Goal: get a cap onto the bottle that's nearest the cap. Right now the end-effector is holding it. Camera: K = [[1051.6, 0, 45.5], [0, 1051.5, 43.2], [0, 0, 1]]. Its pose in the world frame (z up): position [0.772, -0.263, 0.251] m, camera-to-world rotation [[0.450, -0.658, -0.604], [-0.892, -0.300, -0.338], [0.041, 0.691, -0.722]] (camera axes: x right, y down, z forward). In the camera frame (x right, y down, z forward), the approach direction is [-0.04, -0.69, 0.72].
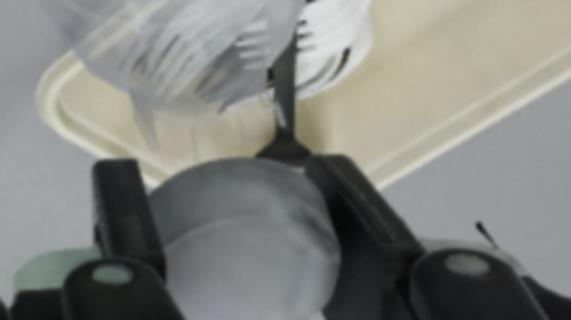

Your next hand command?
Tilt the cap's tail end 5° to the far side, pivoting on its leading end. Shift the cap 3.2 mm to the far side. Then push it straight on.

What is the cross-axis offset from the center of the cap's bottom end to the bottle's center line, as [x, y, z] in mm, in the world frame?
[-2.7, -1.8, 0.0]

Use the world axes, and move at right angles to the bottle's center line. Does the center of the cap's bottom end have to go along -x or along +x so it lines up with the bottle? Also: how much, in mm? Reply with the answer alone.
-x, 2.7 mm

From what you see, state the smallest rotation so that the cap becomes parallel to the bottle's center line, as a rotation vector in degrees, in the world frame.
[2, -4, 0]
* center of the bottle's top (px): [204, 118]
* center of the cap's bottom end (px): [228, 222]
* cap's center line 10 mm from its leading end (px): [239, 274]
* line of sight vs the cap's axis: 50°
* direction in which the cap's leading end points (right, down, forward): [-0.04, -0.63, 0.78]

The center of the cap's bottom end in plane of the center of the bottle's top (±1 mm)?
no
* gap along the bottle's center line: 24.4 mm
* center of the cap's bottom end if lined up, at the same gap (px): [228, 234]
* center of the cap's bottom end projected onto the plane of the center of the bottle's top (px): [204, 105]
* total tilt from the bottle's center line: 5°
